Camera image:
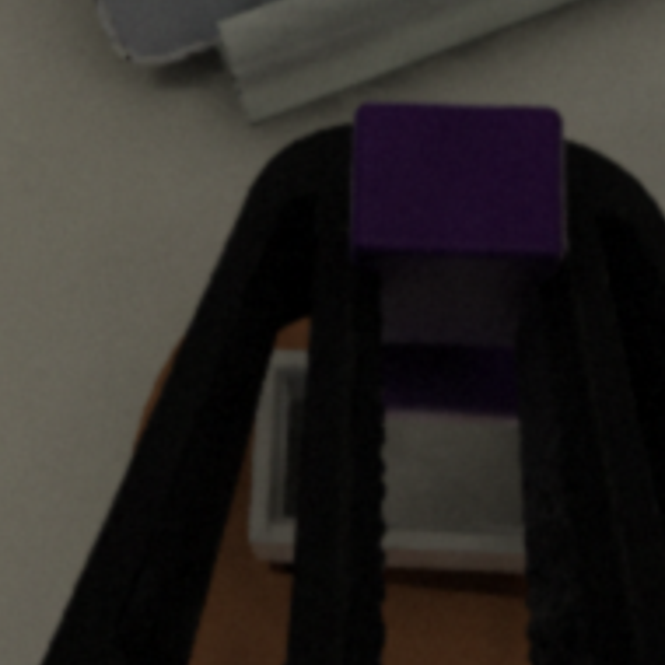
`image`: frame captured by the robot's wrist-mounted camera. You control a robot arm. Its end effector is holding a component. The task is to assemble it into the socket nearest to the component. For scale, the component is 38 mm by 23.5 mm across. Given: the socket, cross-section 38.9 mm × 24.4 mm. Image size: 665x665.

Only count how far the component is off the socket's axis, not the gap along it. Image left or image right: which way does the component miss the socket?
Image left
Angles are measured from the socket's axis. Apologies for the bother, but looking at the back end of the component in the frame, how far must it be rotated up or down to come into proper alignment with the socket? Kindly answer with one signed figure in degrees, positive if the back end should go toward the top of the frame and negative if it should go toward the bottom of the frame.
+3°
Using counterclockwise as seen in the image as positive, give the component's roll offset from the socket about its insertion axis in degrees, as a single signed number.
4
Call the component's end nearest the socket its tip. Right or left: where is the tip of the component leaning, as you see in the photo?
left
